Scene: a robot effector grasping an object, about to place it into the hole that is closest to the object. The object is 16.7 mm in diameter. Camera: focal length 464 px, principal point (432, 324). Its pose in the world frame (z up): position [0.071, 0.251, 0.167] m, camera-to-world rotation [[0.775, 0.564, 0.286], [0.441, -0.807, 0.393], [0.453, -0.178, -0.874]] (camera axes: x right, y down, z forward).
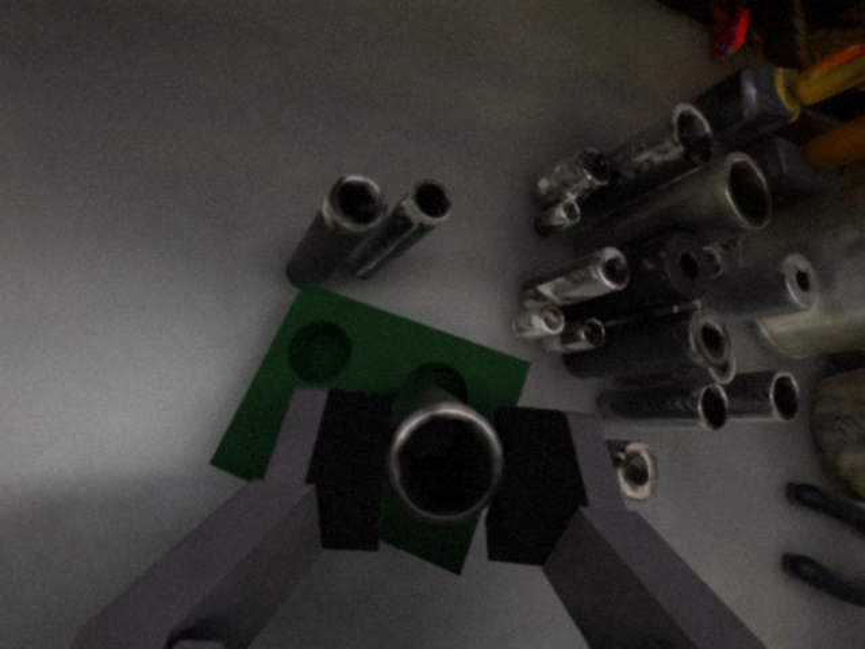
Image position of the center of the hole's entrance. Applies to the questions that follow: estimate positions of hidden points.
(434, 394)
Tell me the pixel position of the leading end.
(423, 413)
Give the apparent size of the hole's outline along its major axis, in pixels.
67
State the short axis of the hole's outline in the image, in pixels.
66
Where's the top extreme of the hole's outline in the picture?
(434, 362)
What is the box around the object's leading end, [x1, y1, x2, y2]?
[392, 382, 453, 445]
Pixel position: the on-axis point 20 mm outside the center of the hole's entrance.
(430, 379)
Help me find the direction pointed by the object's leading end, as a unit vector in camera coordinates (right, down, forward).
[-0.07, 0.08, 0.99]
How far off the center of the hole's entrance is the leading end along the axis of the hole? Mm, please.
Hard to tell when looking along the axis: probably 0 to 14 mm. A side view would help.
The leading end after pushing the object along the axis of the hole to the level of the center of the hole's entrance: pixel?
(423, 415)
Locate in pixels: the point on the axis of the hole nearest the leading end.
(433, 393)
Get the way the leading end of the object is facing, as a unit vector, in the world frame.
[0.27, 0.30, -0.92]
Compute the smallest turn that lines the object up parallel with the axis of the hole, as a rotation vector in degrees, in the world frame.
[-8, -13, -7]
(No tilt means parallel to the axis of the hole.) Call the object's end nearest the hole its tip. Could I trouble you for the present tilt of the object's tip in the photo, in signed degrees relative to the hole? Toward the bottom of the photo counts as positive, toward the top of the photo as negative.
-15°
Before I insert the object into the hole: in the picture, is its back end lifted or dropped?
Dropped
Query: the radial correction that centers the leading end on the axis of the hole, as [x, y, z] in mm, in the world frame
[-0.2, 6.3, 0.8]
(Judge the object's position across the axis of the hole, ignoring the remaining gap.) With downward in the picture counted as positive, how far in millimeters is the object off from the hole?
+5.6 mm
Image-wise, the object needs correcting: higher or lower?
Higher
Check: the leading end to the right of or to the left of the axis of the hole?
Left
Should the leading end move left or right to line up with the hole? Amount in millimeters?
3.0 mm right
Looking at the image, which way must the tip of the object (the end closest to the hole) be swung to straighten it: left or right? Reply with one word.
right
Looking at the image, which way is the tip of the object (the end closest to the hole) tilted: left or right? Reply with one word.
left
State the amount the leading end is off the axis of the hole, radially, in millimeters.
6.4
